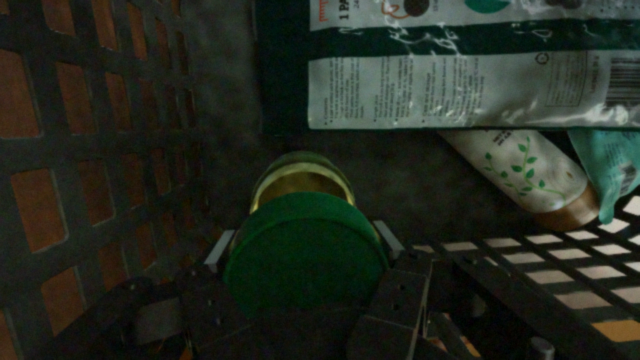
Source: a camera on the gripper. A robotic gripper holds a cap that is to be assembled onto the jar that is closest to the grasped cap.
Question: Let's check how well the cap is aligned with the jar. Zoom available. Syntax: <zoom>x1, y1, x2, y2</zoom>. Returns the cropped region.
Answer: <zoom>150, 80, 390, 320</zoom>
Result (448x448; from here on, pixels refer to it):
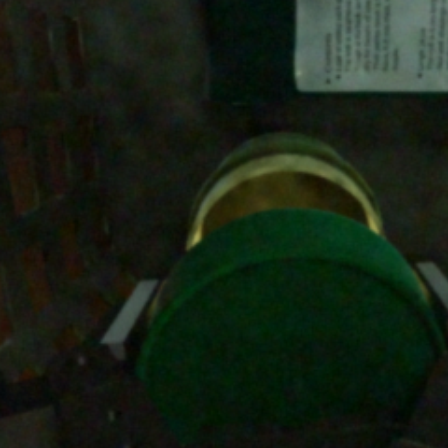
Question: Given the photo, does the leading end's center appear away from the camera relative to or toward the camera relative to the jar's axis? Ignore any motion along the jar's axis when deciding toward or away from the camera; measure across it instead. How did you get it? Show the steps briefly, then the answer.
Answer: Leading end at [292, 337], jar at [288, 265]
Gap along the axis ≈ 29.9 mm
Pushed straight on, it lands at [289, 290]
Its miss has a component of 25.2 px away from the camera
Scale that way ≈ 3.11 px/mm
Offset = 25.2 / 3.11 = 8.1 mm
Answer: away
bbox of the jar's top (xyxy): [185, 165, 387, 358]
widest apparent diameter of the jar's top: 206 px
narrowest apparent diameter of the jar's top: 192 px
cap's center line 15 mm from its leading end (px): [294, 374]
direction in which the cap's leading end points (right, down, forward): [-0.07, -0.27, 0.96]
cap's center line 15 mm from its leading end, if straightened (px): [294, 370]
